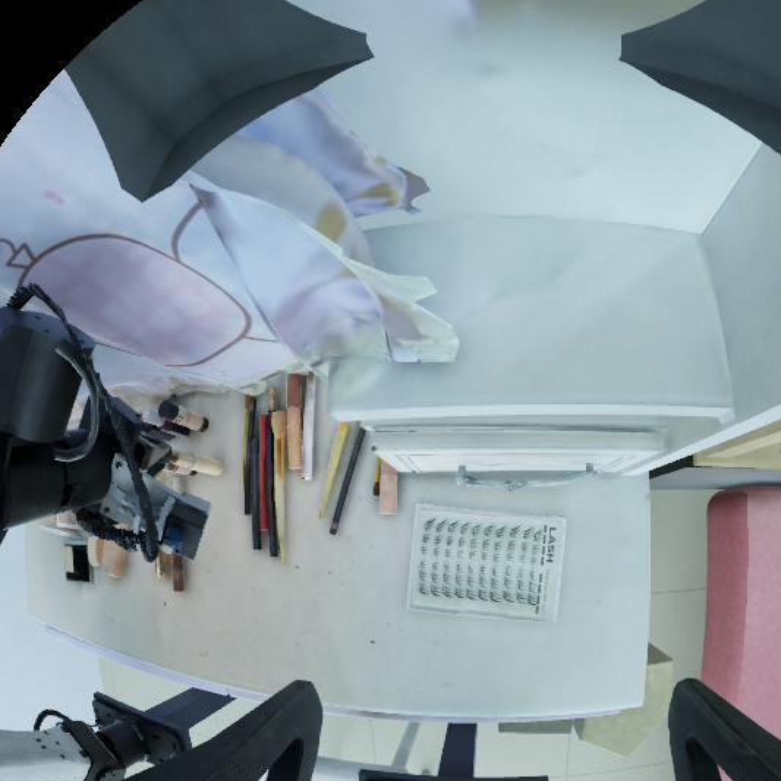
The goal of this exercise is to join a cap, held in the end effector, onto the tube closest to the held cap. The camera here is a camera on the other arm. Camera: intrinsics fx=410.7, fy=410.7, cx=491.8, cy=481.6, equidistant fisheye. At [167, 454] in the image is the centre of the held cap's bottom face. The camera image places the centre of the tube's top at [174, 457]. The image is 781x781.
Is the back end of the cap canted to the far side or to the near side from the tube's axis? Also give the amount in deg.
Unclear from this view: probably between 8° to the near side and 21° to the far side. I'd look again from closer, or from another side.
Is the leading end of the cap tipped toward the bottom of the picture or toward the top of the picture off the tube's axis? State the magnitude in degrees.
Hard to tell from this view: somewhere between 10° up and 19° down. A closer look or another angle would help.
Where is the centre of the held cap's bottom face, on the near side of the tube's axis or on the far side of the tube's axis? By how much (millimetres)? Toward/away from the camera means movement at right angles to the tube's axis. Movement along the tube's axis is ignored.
Unclear from this view: somewhere between 3.0 mm to the far side and 13.0 mm to the far side. A closer look or another angle would help.
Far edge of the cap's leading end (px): [163, 453]
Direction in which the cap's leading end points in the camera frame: [0.19, 0.07, 0.98]
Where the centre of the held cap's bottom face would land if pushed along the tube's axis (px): [170, 455]
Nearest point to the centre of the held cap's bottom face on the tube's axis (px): [171, 456]
